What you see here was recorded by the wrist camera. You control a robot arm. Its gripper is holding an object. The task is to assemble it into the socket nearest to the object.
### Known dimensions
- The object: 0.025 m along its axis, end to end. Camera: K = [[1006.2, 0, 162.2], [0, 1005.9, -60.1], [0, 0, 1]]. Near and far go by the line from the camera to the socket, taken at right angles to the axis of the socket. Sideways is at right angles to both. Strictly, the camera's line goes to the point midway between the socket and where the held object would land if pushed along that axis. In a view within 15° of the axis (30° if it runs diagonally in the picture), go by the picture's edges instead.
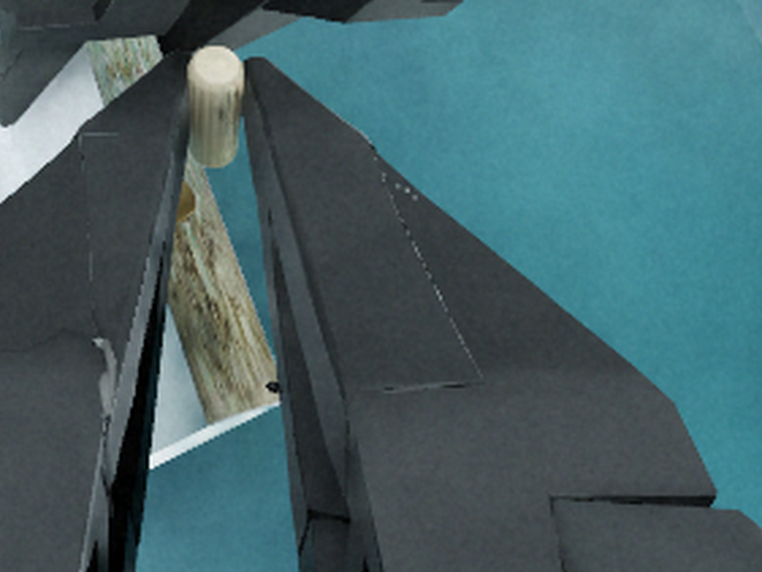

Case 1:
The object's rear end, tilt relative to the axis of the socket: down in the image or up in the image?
up

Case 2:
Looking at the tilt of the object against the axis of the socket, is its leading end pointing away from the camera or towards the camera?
away

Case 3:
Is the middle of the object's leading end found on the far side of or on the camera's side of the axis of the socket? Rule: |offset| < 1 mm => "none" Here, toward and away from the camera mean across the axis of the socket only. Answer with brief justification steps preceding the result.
Leading end at [212, 151], socket at [175, 199]
Gap along the axis ≈ 17.6 mm
Pushed straight in, it lands at [163, 196]
Its miss has a component of 7.4 px towards the camera
Scale that way ≈ 4.83 px/mm
Offset = 7.4 / 4.83 = 1.5 mm
So: camera's side

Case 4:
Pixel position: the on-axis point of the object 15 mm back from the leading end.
[214, 100]

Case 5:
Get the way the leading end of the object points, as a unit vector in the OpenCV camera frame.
[0.02, 0.66, 0.75]

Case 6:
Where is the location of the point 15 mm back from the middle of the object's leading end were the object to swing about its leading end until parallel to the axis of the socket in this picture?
[260, 107]

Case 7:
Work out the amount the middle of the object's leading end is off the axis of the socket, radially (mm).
2.2
